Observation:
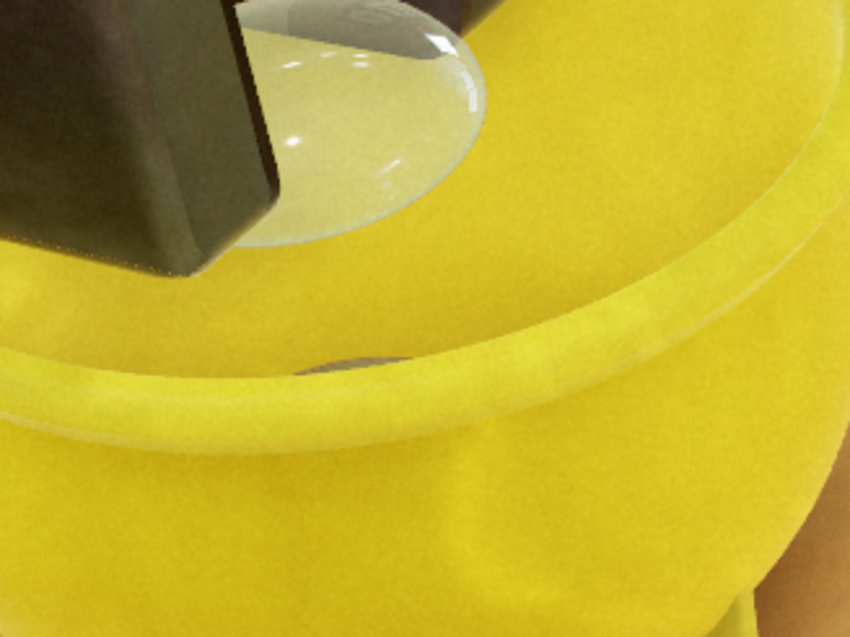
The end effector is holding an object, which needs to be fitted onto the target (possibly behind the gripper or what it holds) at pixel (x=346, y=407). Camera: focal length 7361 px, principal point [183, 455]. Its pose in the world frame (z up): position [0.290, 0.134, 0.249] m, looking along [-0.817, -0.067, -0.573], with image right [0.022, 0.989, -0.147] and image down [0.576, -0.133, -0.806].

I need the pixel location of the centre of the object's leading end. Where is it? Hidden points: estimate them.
[305, 164]
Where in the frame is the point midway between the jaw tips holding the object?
[220, 101]
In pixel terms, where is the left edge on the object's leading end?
[121, 202]
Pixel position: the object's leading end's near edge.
[321, 261]
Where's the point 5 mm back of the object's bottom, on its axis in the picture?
[287, 85]
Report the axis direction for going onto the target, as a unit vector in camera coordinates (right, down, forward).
[0.15, 0.81, 0.57]
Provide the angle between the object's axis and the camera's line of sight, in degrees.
59.0°
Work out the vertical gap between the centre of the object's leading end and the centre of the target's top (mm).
15.9 mm
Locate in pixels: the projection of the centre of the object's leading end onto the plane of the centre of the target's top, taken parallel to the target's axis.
[345, 405]
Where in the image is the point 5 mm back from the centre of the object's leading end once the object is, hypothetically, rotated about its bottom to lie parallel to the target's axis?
[292, 86]
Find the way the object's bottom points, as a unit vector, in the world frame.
[0.03, 0.05, -1.00]
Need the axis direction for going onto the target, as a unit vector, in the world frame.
[0.00, 0.00, -1.00]
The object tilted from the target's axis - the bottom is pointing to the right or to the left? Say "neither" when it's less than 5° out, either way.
neither
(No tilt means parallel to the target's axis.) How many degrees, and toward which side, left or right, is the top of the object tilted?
2.6 degrees, left
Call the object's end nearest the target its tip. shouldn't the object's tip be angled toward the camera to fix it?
no
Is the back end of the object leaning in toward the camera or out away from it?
away
